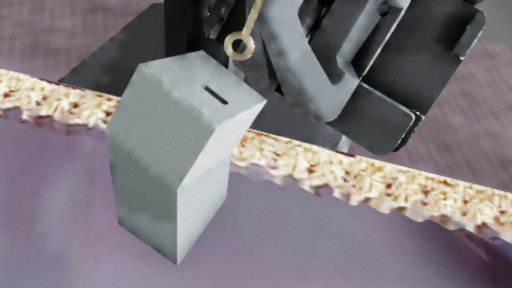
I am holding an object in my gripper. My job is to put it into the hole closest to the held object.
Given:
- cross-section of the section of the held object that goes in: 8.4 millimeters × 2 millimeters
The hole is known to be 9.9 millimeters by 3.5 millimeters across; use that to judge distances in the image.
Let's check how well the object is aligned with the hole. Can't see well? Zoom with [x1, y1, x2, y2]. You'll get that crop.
[160, 0, 350, 190]
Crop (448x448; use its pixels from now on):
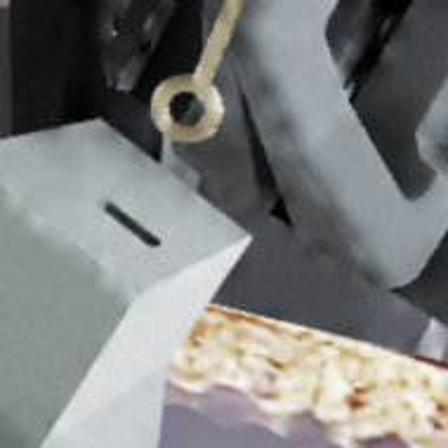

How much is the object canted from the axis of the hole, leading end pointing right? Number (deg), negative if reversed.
6

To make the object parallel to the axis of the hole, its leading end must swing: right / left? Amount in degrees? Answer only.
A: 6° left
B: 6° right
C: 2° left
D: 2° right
A

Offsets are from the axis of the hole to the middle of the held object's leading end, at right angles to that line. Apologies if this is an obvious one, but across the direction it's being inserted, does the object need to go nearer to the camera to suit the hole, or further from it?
further

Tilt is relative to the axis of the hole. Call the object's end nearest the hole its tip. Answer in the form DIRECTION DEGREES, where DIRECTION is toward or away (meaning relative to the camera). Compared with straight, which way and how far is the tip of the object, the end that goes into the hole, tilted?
away 5

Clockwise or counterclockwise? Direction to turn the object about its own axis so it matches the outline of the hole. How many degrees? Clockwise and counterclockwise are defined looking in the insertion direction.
23° clockwise

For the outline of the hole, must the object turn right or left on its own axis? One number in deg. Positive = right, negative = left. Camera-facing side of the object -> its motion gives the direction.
-23

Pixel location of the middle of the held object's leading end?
[172, 139]

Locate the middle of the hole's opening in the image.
[128, 222]

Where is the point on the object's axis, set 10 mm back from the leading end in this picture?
[207, 65]

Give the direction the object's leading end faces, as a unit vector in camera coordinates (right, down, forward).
[-0.42, 0.76, 0.50]

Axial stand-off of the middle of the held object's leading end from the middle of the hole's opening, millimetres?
13.8 mm

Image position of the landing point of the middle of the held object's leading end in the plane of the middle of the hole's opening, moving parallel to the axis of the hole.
[115, 231]
